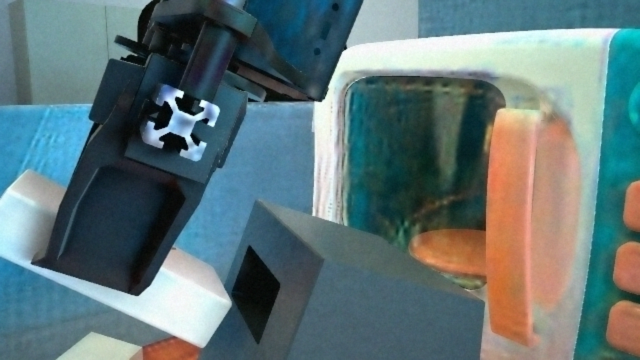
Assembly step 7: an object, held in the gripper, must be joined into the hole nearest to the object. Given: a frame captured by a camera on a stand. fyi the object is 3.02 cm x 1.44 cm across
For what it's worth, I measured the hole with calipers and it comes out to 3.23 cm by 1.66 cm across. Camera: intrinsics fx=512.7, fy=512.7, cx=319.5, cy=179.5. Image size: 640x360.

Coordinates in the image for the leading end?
(210, 304)
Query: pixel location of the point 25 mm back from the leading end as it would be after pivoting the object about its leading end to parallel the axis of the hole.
(122, 287)
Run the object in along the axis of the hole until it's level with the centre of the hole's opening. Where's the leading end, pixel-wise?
(231, 309)
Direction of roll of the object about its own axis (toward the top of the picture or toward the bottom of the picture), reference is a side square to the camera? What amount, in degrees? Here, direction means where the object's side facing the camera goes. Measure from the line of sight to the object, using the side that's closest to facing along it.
15.4° down
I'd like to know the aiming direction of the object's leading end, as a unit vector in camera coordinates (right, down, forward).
[0.76, 0.52, 0.40]
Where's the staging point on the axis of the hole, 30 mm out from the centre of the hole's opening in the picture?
(144, 265)
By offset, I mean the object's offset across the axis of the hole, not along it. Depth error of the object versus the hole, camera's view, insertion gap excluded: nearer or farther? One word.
farther
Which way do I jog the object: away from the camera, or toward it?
toward
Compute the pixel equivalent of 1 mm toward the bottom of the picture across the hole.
3.7
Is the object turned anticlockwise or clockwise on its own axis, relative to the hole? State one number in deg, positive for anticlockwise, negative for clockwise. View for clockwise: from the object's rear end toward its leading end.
1.1
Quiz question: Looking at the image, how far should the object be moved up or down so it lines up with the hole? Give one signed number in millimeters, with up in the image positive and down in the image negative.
+6.5 mm
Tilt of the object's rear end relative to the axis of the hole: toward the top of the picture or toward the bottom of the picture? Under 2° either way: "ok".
Up
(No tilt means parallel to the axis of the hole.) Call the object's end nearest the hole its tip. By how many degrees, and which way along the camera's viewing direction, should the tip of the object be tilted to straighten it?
3.8° toward the camera
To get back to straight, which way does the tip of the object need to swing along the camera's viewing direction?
Toward the camera
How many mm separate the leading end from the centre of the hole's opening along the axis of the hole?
6.7 mm
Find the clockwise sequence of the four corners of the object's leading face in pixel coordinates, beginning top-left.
(214, 266), (234, 304), (204, 351), (189, 305)
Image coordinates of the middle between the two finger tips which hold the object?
(105, 257)
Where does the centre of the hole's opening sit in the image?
(253, 289)
